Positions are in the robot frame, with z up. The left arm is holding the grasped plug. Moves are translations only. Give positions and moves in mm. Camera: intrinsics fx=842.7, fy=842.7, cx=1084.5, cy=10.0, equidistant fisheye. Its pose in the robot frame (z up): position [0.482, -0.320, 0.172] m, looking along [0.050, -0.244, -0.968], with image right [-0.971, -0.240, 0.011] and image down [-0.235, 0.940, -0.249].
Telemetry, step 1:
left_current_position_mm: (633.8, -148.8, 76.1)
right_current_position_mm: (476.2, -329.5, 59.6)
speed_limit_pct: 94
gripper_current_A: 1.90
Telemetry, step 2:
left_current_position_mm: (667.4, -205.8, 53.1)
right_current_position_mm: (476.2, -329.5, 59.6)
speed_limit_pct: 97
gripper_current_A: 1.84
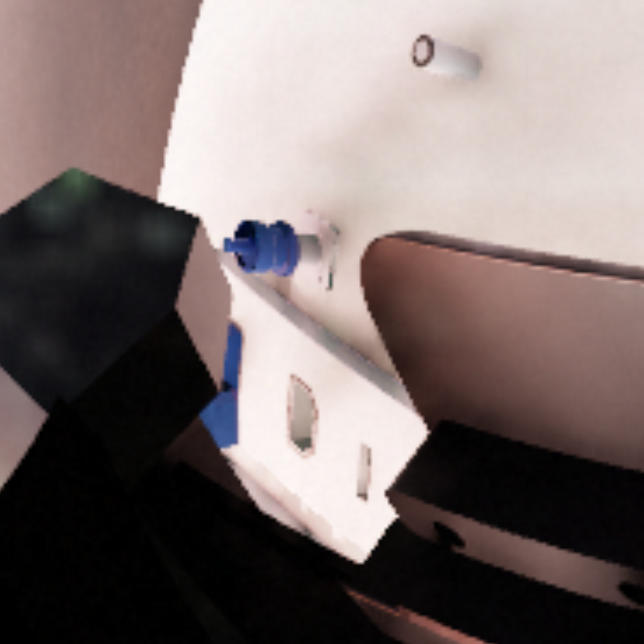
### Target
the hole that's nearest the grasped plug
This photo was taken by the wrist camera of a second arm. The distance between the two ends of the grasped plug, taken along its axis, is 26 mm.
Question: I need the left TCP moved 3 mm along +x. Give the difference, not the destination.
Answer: (3.0, 0.0, 0.0)
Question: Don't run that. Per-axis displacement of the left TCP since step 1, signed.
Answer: (33.6, -57.0, -23.0)
